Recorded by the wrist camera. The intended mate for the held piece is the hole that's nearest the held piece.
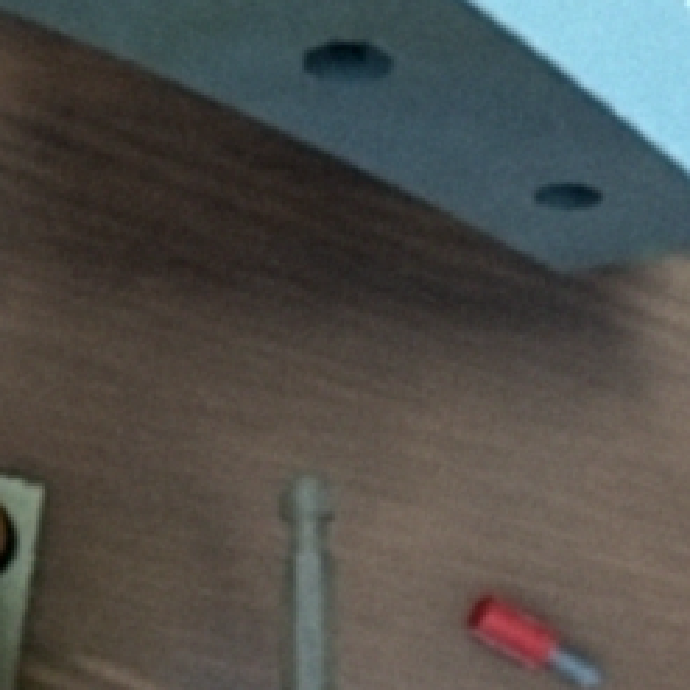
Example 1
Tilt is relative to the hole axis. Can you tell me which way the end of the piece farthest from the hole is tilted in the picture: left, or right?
Right
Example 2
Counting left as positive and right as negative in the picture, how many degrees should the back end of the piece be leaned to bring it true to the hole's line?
3°
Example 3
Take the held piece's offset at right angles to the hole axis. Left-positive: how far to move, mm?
-2.9 mm
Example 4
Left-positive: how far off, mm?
2.9 mm
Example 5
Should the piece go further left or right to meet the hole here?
right
